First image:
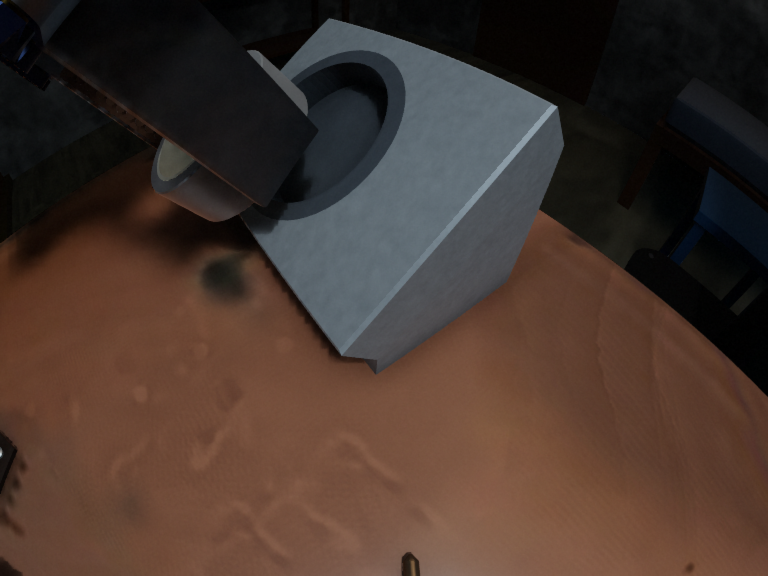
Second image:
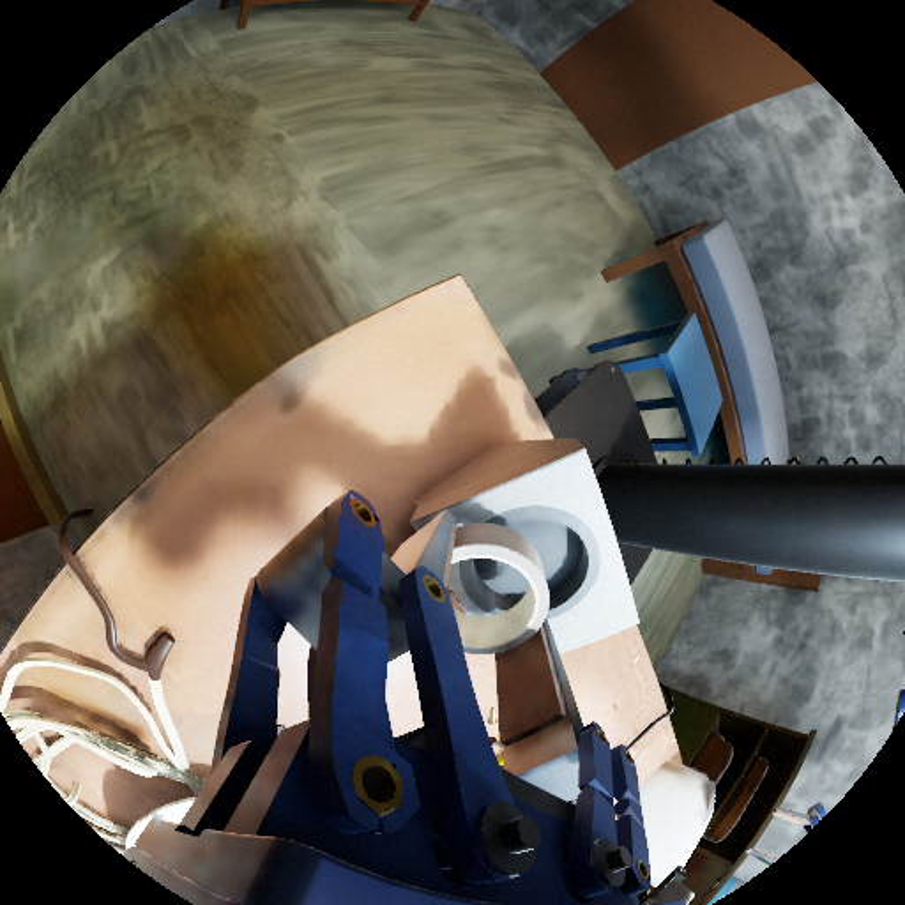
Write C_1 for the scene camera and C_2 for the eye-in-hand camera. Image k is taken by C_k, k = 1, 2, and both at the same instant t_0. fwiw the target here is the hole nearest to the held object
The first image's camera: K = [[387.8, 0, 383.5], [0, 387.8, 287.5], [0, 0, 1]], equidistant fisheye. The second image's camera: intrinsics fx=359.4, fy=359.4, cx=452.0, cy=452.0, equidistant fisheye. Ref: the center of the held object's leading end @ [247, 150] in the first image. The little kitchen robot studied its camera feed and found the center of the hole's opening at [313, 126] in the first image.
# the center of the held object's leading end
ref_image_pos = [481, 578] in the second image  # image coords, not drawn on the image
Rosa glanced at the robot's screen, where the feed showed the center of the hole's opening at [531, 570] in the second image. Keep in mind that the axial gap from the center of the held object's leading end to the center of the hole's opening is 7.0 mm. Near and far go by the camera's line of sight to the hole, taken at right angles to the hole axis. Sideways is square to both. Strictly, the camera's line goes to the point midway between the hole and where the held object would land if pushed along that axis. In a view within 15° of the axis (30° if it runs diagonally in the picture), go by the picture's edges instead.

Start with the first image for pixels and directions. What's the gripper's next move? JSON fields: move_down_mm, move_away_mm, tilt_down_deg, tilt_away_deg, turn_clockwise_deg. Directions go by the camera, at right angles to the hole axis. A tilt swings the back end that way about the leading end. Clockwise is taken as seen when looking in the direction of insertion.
{"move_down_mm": -16.4, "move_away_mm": -9.9, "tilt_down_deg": 3, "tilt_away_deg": -5, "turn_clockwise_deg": 0}
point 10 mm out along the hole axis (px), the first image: [290, 107]
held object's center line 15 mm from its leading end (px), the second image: [480, 600]
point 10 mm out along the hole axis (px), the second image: [533, 585]
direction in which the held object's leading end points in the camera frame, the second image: [0.10, -0.18, 0.98]
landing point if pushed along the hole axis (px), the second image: [482, 568]
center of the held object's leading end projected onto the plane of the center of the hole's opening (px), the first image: [263, 160]

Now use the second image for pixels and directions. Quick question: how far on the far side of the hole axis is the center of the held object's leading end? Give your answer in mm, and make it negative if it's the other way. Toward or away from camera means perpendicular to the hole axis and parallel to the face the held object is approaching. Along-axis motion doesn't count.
-2.7

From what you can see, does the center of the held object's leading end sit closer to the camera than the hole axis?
yes

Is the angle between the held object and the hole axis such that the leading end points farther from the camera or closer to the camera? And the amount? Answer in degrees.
farther, 5 degrees

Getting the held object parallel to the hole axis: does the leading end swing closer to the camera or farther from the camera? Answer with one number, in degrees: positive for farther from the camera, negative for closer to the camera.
-5

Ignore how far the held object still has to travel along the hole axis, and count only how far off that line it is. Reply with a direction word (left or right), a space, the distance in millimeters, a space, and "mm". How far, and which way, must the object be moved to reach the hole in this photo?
right 19.0 mm
